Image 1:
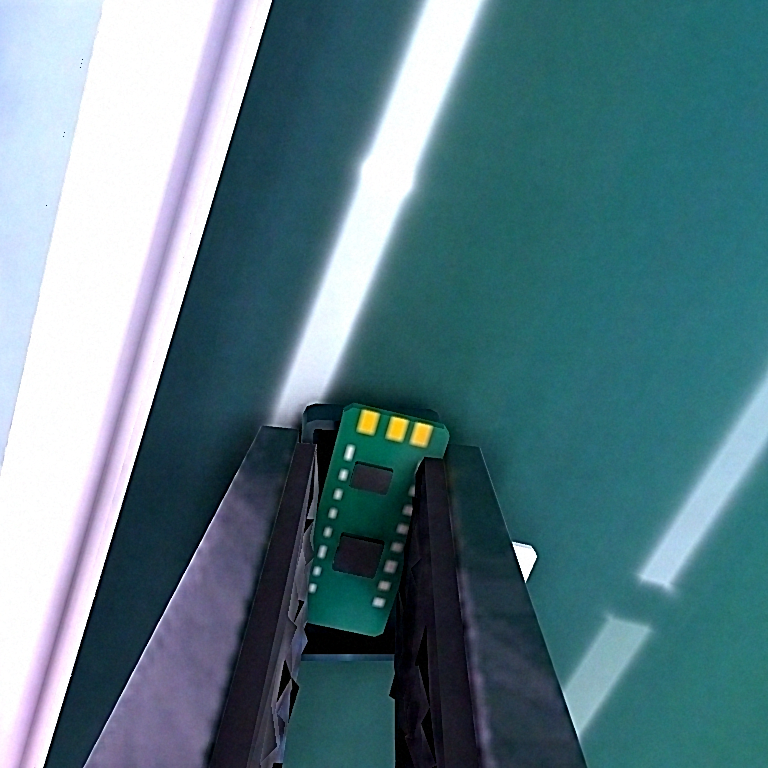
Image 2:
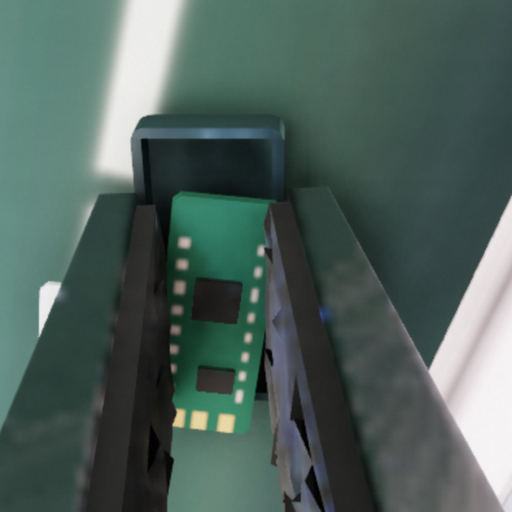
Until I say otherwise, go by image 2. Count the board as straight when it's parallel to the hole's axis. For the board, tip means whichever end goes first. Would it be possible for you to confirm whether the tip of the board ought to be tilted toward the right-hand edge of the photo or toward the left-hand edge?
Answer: It ought to be tilted toward the right-hand edge.
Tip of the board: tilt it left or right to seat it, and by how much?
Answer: Right by 7.3°
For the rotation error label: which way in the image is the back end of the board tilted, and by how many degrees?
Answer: Right, 7.3°
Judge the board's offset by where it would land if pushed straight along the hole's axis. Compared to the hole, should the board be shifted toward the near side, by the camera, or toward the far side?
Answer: Toward the near side, 4.4 mm.
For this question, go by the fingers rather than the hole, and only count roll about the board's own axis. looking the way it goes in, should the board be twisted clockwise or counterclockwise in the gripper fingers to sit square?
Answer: counterclockwise
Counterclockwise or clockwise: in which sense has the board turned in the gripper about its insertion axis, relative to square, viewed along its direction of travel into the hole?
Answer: Clockwise
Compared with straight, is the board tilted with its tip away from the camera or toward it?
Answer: It's tilted with its tip away from the camera.
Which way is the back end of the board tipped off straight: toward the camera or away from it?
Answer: The back end is tipped toward the camera.
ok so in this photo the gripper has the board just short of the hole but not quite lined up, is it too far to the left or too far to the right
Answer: too far to the right
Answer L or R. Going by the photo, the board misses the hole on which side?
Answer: R
